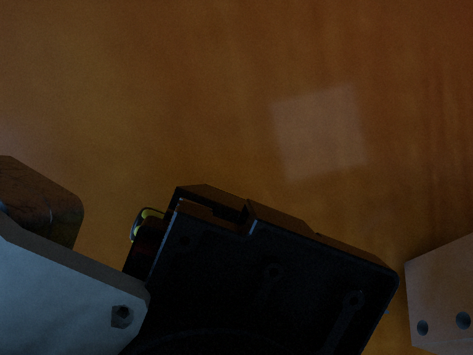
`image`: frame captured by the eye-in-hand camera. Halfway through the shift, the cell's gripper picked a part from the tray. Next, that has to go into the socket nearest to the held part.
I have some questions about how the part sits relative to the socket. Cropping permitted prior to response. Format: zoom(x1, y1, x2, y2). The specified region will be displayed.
zoom(360, 255, 460, 355)
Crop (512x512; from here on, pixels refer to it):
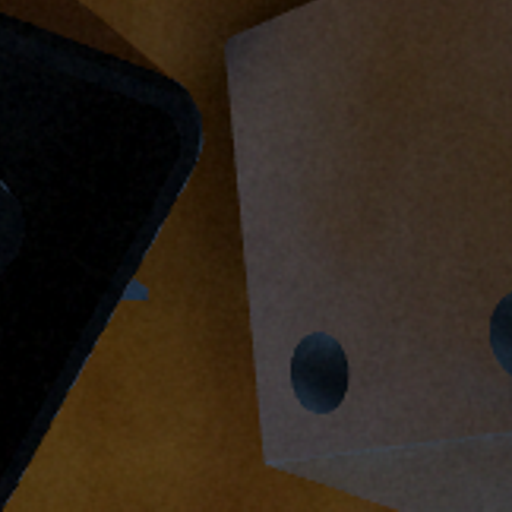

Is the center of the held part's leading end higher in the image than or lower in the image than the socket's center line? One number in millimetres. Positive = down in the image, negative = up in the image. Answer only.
-1.8

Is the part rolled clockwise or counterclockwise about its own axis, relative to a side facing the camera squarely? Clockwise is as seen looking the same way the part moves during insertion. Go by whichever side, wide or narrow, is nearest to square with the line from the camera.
Counterclockwise

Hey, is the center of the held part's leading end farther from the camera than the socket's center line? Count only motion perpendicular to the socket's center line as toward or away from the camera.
No

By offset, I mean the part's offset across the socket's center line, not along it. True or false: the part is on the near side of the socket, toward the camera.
True
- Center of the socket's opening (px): (319, 372)
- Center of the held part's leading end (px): (144, 295)
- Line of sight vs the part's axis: 49°
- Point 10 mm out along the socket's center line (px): (247, 347)
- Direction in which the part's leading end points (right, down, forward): [0.92, 0.37, 0.16]
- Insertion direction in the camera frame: [0.94, 0.35, 0.06]
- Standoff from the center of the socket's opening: 25.6 mm
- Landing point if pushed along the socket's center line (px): (331, 361)
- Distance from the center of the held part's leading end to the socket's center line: 2.4 mm
